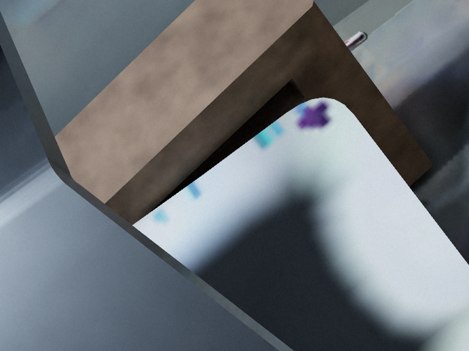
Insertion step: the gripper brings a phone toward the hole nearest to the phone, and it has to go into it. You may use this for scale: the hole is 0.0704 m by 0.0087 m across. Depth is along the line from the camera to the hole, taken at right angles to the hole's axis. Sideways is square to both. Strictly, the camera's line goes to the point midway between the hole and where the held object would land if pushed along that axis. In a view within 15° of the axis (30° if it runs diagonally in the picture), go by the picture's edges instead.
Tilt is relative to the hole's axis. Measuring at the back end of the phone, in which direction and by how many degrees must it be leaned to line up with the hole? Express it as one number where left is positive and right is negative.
-9°
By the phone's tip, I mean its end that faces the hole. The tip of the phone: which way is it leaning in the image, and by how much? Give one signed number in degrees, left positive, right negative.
-9°
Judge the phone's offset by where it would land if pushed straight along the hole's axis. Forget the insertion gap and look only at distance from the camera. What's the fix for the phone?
Move it away from the camera.
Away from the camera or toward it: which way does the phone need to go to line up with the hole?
away
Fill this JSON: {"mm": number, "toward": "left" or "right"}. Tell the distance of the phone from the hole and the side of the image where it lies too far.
{"mm": 5.8, "toward": "right"}
